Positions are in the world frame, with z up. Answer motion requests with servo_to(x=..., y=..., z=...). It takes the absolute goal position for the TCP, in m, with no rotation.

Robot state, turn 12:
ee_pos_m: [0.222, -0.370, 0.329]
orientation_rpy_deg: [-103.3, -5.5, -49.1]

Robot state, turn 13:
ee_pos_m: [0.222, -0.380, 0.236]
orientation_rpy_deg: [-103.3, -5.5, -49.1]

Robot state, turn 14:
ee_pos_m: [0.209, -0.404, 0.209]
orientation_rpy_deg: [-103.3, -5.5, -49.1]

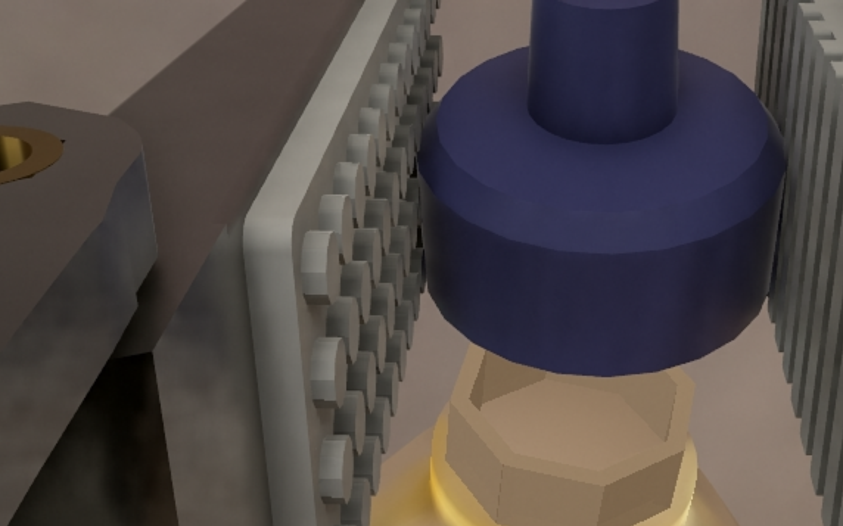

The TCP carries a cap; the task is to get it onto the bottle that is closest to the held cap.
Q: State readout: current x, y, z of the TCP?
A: [0.209, -0.404, 0.209]

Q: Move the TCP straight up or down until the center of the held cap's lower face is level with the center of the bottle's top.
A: servo_to(x=0.209, y=-0.404, z=0.196)

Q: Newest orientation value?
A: [-103.3, -5.5, -49.1]

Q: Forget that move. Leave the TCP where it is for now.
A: servo_to(x=0.209, y=-0.404, z=0.209)

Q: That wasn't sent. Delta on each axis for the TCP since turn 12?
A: [-0.013, -0.034, -0.120]
